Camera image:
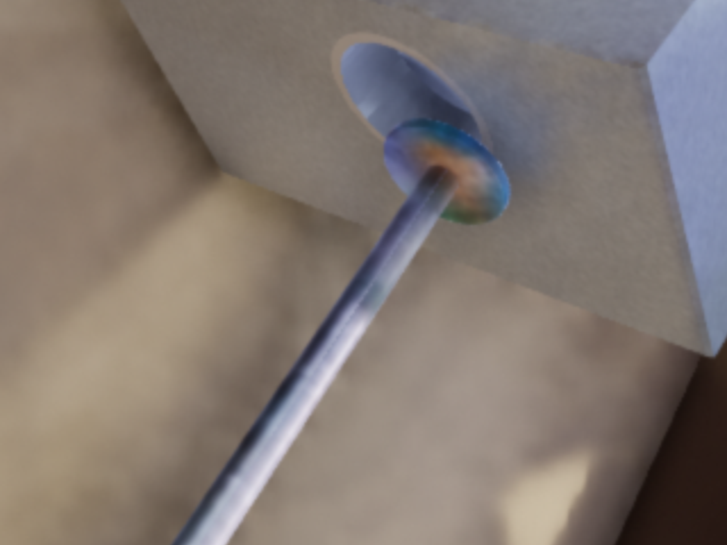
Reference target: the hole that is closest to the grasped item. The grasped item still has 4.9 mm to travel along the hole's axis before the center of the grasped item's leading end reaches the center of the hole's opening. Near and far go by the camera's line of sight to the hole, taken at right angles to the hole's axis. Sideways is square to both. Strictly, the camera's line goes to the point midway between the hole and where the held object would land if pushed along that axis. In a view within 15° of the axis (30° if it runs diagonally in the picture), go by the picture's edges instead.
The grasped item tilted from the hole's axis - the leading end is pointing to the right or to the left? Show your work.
Leading end at x=449, y=168
50 mm back along its center line: x=249, y=469
If it were straight, that would be at x=212, y=460
The difference has a component of 31.9 px to the right
At about 8.59 px/mm, that's 31.9 / 8.59 = 3.7 mm
Its tail end leans asin(3.7 / 50) = 4° that way, so its leading end points to the left
=> Left

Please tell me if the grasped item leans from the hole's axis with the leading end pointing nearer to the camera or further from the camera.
Further

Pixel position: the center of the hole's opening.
x=410, y=108

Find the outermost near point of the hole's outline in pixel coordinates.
x=436, y=74

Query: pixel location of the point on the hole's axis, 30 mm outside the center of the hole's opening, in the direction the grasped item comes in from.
x=277, y=264

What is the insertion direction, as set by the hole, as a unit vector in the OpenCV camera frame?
[0.54, -0.69, 0.48]

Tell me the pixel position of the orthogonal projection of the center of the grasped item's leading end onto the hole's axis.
x=390, y=132

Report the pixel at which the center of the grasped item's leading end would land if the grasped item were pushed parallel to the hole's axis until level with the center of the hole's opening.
x=469, y=143
